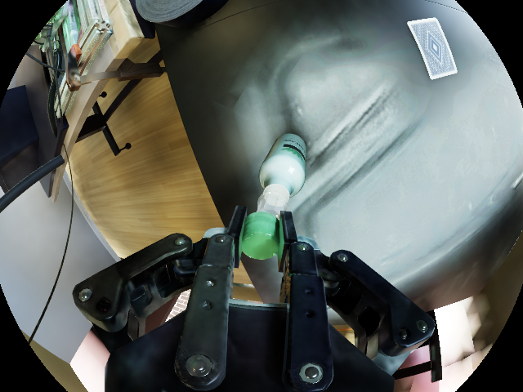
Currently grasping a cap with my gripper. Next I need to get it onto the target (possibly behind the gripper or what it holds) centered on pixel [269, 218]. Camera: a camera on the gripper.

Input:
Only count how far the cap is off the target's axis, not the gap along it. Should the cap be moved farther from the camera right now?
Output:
Yes
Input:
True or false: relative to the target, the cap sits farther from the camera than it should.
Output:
False
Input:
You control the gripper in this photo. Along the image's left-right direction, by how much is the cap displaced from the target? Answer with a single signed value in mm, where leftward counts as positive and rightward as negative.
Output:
+3.5 mm
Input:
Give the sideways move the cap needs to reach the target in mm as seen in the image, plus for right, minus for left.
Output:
+3.5 mm
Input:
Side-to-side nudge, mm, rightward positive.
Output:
3.5 mm
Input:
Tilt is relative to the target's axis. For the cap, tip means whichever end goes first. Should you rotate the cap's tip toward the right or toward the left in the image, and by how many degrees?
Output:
Toward the right, 11°
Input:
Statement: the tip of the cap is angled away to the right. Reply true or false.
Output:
false
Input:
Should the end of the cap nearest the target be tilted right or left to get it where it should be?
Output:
right
